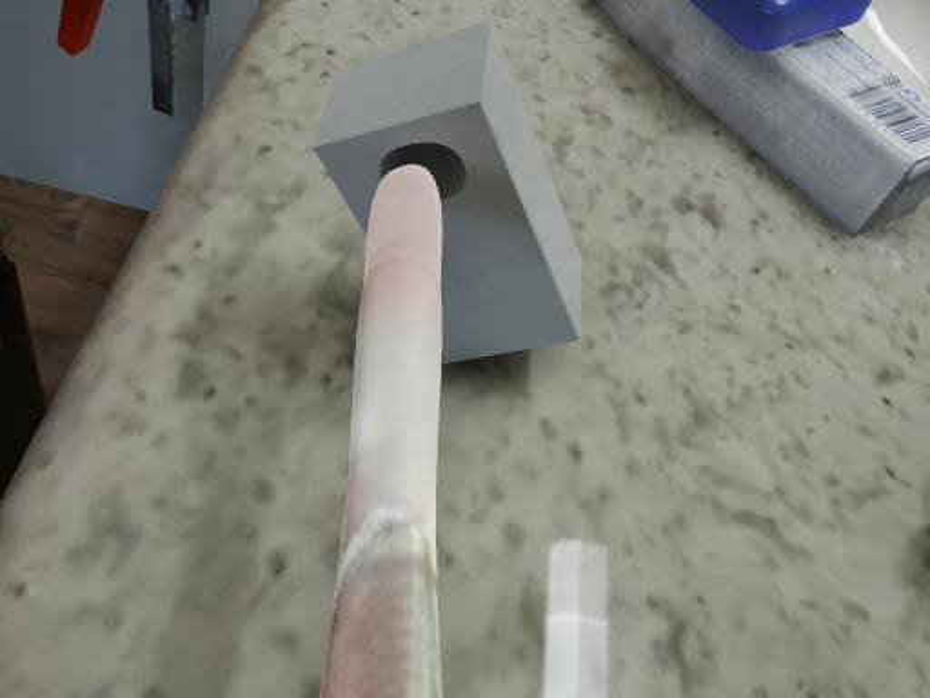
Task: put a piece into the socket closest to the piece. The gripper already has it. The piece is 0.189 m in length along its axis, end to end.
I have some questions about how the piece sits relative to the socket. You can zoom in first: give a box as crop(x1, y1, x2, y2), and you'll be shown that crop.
crop(180, 50, 500, 370)
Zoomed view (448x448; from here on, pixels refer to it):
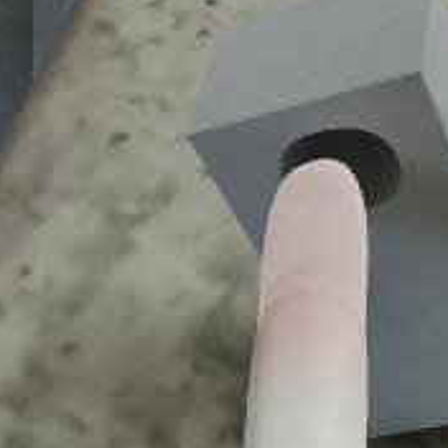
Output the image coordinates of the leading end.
(319, 175)
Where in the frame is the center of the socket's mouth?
(340, 172)
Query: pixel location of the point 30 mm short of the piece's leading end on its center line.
(310, 342)
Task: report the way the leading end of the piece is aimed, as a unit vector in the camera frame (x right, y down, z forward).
[-0.01, -0.72, 0.69]
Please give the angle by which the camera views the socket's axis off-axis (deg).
39 degrees
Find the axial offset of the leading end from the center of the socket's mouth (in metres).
0.0007 m
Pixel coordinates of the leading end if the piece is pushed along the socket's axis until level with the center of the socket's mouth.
(320, 171)
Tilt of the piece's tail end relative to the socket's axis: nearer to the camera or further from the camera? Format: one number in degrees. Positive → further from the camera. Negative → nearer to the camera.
-5
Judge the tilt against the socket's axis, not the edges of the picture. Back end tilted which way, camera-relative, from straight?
Toward the camera.
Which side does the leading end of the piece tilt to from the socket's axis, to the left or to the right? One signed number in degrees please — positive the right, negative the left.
-5
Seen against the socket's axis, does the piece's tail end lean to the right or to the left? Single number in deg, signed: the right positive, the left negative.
+5
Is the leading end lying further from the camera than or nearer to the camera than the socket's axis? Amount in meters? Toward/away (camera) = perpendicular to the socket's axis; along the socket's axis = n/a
further, 0.0006 m
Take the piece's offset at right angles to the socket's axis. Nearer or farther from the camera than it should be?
farther
